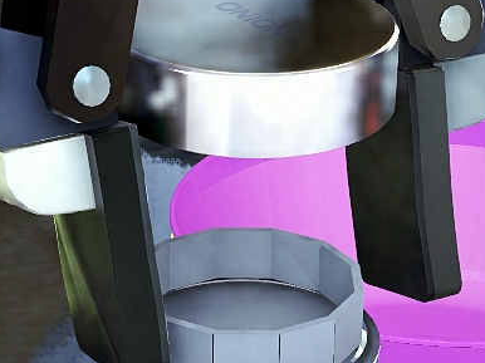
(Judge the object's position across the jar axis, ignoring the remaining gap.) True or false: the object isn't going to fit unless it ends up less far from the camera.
True

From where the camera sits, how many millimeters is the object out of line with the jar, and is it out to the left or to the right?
1 mm, to the right

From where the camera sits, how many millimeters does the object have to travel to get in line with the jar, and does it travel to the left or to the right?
1 mm, to the left

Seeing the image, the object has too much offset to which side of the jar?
The right

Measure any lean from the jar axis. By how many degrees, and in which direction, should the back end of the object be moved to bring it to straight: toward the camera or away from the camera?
2°, away from the camera

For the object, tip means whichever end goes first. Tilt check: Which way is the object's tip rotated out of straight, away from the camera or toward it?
The tip is rotated 2° away from the camera.
